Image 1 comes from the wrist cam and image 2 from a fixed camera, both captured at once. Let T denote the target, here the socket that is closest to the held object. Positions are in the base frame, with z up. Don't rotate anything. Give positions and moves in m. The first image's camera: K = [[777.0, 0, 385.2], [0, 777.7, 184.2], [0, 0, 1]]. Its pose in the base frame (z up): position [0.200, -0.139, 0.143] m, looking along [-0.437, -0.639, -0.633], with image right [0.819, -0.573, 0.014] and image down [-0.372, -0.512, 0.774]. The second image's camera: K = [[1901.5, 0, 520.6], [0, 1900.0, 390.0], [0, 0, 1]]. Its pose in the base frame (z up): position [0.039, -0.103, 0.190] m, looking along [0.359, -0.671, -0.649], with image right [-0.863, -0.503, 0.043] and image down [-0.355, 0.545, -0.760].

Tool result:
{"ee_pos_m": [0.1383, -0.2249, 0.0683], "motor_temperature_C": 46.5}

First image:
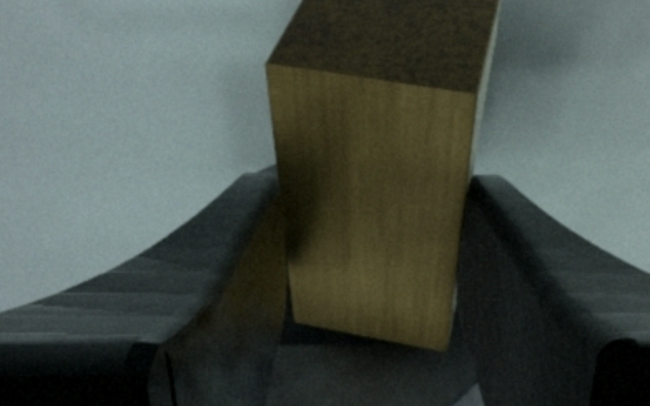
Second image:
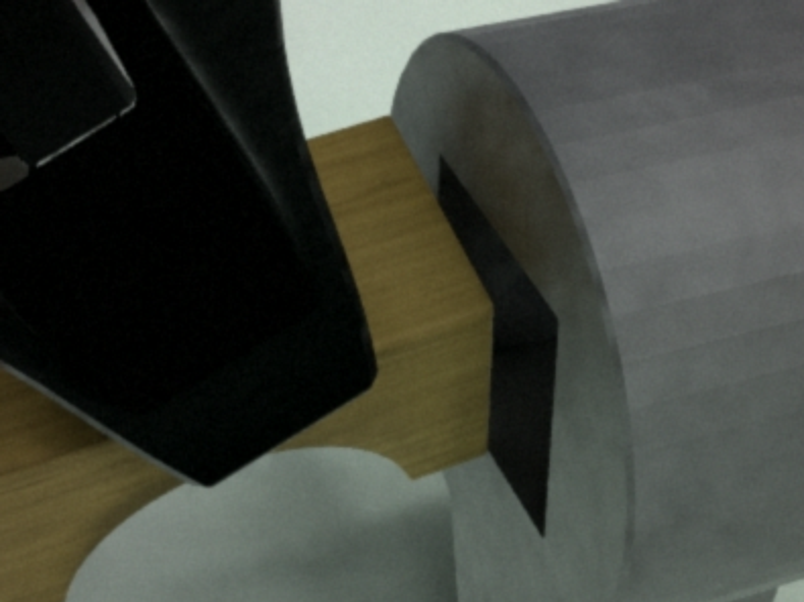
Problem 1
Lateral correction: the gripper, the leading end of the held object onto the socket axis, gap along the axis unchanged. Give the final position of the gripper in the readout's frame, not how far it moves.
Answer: [0.1314, -0.2198, 0.0658]
